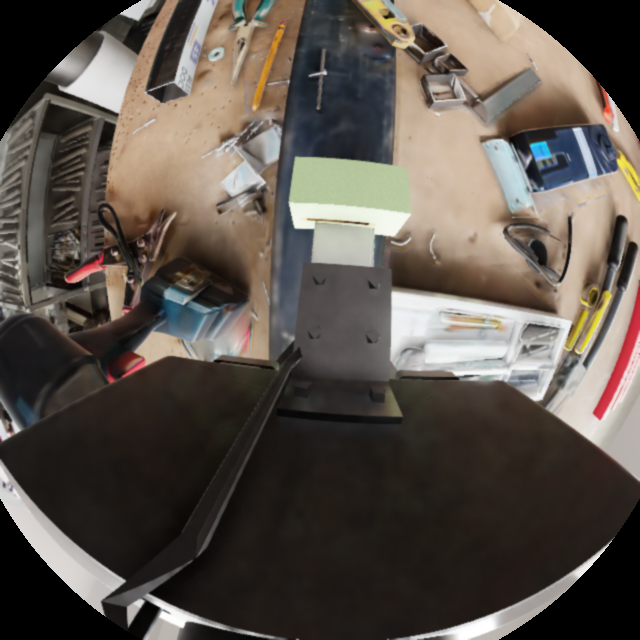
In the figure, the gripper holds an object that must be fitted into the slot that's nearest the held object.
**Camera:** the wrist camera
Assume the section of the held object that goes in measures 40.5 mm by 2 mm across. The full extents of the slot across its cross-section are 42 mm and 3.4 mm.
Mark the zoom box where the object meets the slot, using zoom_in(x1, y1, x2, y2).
zoom_in(260, 160, 390, 290)
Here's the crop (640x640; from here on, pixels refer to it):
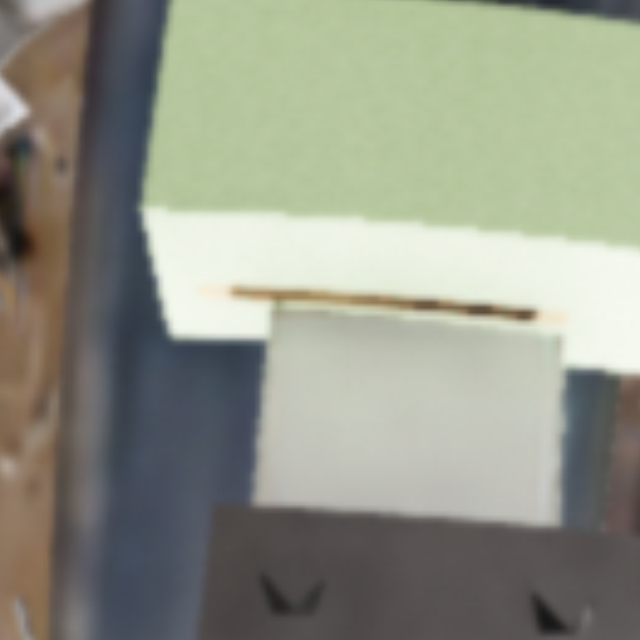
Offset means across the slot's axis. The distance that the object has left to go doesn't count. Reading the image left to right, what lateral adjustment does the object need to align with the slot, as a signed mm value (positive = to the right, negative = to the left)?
-4.6 mm
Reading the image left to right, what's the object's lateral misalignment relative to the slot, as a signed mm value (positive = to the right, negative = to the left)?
+4.6 mm
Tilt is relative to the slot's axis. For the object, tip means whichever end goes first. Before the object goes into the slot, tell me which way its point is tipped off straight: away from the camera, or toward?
Toward
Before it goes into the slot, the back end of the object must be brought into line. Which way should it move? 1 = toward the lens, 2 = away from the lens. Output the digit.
1
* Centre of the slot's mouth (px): [384, 301]
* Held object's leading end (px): [417, 316]
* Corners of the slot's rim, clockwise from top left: [228, 286], [538, 310], [534, 321], [230, 297]
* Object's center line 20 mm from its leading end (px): [410, 453]
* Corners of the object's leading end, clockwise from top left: [270, 305], [564, 325], [561, 330], [271, 311]
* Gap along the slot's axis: 1.1 mm
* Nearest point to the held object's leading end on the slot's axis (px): [383, 308]
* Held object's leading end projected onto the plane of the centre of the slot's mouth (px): [417, 309]
